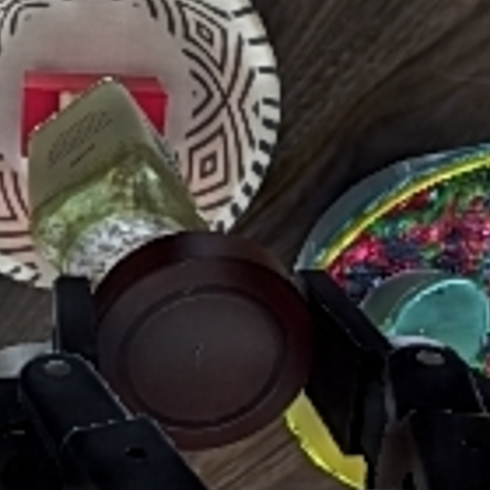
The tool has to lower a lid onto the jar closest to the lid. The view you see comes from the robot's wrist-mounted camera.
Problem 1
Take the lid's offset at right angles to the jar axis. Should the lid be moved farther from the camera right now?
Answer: Yes
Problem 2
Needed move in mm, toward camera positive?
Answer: -10.4 mm
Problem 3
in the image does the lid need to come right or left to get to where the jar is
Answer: left
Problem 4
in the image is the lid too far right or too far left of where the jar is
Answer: too far right
